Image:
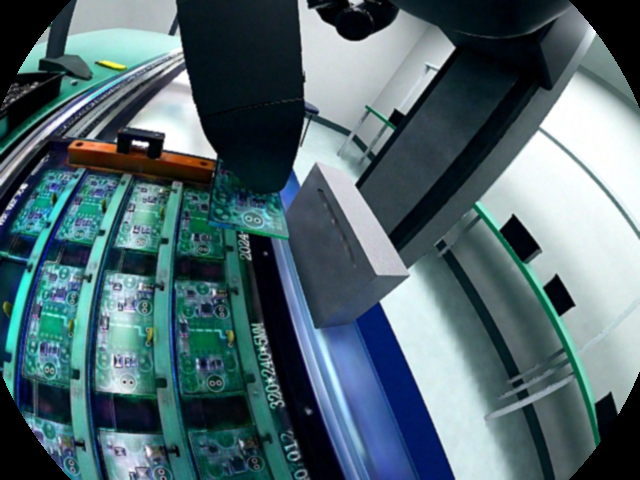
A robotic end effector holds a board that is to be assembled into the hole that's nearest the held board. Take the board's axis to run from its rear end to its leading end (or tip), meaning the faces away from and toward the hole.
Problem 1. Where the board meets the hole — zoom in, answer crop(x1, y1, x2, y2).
crop(110, 60, 390, 340)
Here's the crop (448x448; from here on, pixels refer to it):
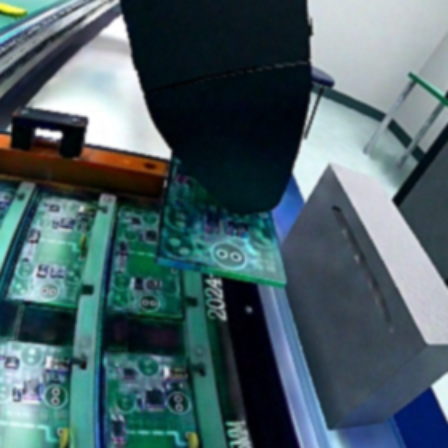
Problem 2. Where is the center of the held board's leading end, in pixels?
[269, 203]
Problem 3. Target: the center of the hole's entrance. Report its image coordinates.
[360, 258]
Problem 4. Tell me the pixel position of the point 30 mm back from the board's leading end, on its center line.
[173, 177]
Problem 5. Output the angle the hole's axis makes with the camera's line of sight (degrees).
53 degrees
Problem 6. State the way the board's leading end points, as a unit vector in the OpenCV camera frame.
[0.83, 0.17, 0.53]
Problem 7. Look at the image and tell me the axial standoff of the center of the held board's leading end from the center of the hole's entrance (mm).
45 mm
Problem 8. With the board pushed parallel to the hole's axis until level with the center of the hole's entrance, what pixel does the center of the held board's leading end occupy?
[382, 231]
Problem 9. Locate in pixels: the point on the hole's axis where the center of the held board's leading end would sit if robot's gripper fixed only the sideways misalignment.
[251, 237]
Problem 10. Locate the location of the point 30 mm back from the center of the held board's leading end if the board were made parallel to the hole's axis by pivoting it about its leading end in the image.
[173, 182]
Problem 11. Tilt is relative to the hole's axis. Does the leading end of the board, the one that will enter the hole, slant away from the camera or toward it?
toward
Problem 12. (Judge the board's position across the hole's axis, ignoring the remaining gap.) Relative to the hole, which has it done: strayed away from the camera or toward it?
toward
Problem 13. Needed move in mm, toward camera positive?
-9 mm
